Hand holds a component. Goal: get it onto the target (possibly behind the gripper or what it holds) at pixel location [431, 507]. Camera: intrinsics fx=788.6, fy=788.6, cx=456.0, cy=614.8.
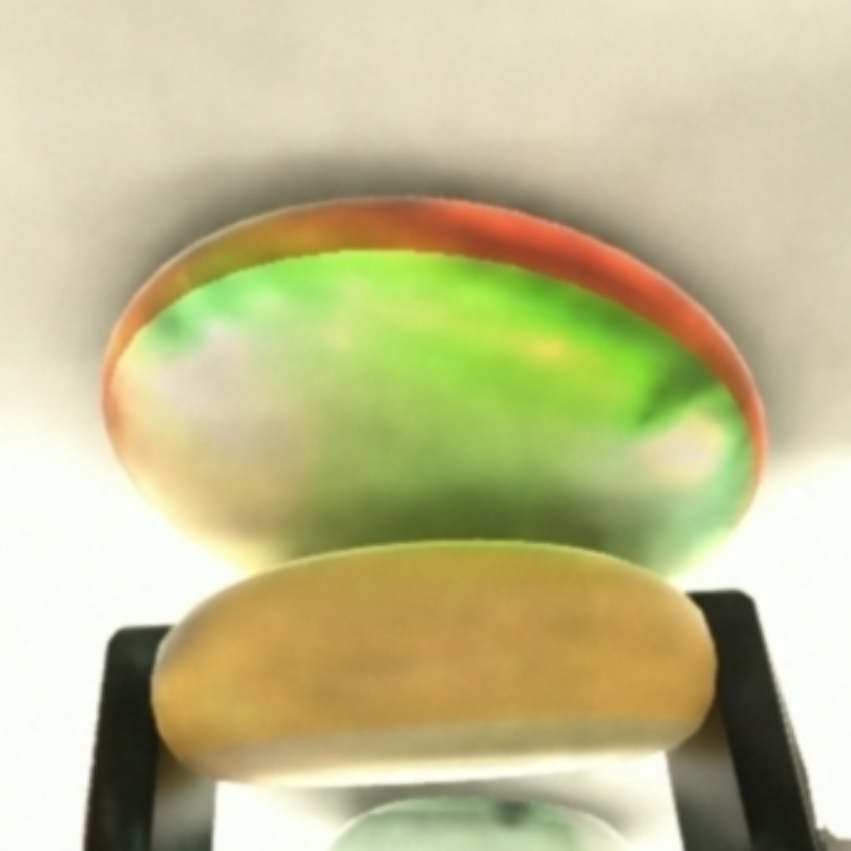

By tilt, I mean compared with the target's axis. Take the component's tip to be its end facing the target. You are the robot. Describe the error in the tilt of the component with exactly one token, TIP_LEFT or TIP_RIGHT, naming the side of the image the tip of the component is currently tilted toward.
TIP_LEFT

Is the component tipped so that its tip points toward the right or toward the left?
Its tip points toward the left.

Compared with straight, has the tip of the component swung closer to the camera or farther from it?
closer

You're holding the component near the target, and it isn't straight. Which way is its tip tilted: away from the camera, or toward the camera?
toward

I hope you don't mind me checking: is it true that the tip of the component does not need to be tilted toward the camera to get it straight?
Yes

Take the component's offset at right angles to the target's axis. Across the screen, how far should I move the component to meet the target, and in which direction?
1.5 mm to the left

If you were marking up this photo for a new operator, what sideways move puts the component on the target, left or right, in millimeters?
Left, 1.5 mm

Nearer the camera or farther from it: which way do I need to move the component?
Nearer the camera.

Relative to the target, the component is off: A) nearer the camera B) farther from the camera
B
